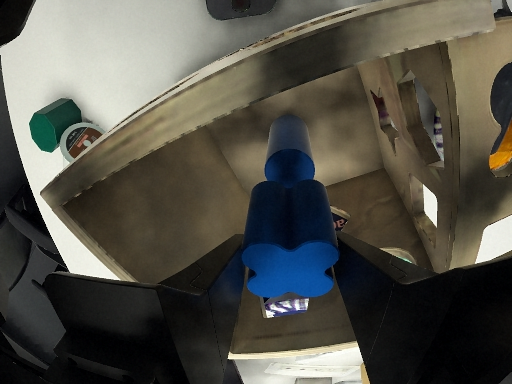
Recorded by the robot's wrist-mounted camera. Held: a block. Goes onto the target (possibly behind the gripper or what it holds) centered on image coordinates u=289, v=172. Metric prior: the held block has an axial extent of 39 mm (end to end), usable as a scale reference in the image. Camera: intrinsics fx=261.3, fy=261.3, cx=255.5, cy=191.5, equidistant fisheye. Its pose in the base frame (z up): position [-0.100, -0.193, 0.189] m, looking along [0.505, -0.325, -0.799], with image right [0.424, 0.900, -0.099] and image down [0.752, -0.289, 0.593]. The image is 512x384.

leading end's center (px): (289, 210)
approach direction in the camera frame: [0.10, -0.59, 0.80]
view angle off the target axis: 32 deg
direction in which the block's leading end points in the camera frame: [0.09, -0.58, 0.81]
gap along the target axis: 26.0 mm
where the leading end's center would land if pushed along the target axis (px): (289, 180)
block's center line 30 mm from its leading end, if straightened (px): (289, 256)

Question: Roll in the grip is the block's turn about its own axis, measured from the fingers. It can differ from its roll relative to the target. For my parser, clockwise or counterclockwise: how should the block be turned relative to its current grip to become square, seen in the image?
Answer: clockwise

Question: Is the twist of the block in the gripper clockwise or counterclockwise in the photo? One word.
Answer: counterclockwise

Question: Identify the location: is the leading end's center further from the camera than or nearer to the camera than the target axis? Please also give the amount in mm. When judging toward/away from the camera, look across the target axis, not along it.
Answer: further, 5.9 mm

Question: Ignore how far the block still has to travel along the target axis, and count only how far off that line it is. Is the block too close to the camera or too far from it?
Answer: Too far

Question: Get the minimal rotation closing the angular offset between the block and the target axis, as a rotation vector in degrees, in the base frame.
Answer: [1, 1, 0]

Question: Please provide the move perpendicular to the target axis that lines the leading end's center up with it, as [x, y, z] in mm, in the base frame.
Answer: [-5.4, 2.4, 0.0]

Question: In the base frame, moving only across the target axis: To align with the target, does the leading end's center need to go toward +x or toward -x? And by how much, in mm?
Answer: -x, 5.4 mm

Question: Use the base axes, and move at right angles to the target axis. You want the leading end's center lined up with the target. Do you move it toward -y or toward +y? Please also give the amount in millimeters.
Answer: +y, 2.4 mm

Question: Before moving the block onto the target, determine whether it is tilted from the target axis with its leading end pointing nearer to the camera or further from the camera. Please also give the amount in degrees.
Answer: further, 1 deg
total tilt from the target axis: 1 deg
